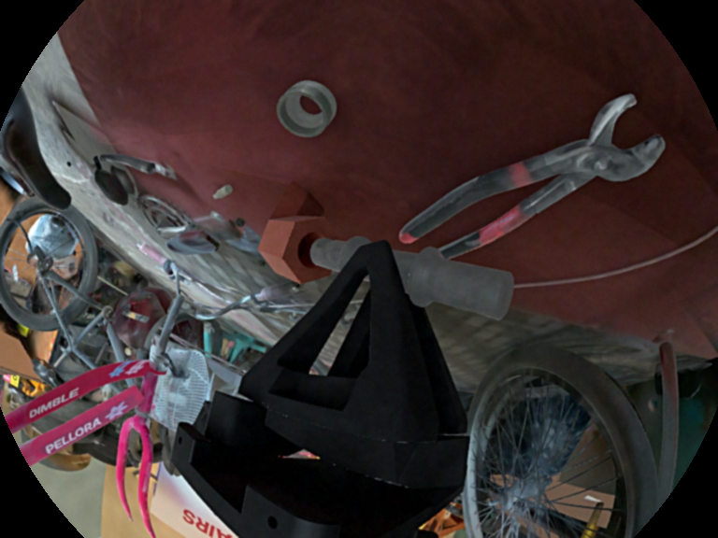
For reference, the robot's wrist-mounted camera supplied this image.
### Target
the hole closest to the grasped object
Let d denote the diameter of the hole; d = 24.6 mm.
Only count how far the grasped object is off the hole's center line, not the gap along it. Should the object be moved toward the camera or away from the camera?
away from the camera

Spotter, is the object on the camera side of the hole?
Yes
